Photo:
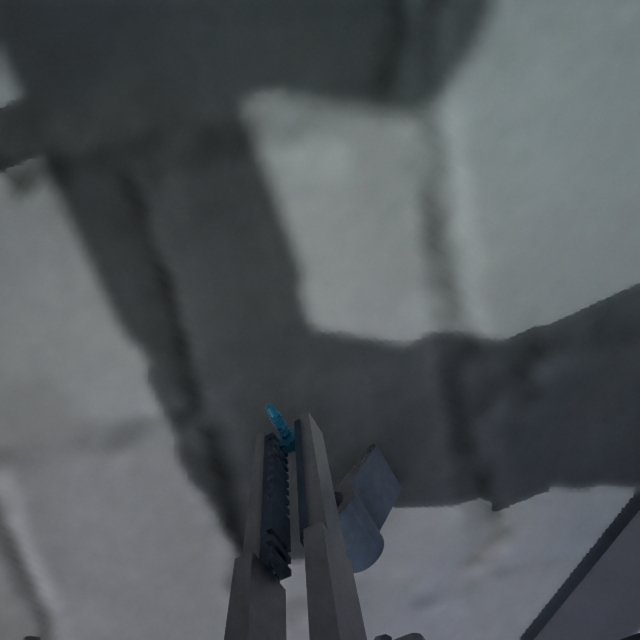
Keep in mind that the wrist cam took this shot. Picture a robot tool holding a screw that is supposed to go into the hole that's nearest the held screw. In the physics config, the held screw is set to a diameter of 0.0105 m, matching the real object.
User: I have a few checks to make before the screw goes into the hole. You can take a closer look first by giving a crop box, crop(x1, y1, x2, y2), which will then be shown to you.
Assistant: crop(220, 350, 410, 540)
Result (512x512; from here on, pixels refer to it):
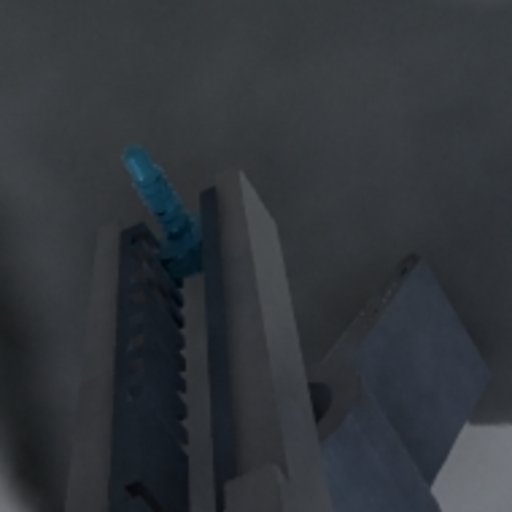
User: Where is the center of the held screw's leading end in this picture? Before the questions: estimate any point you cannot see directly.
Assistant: (199, 261)
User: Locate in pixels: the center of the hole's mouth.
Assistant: (298, 410)
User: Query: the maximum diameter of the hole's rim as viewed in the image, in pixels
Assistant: 79
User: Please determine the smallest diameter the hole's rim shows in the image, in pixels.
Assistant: 42
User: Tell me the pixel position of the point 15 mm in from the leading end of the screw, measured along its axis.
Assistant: (147, 177)
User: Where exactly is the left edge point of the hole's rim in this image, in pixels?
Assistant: (265, 434)
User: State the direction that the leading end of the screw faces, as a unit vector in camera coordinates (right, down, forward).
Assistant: [0.48, 0.85, 0.22]
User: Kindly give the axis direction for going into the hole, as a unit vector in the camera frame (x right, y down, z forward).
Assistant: [0.49, 0.85, 0.20]
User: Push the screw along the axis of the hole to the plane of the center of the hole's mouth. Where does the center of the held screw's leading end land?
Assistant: (285, 395)
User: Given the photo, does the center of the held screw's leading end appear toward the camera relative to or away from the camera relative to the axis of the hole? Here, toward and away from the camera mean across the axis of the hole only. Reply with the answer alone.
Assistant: Away
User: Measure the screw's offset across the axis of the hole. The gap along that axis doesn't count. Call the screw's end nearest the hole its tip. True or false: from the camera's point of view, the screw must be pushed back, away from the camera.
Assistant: False
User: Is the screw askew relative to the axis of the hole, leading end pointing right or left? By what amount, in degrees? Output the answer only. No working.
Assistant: 0 degrees
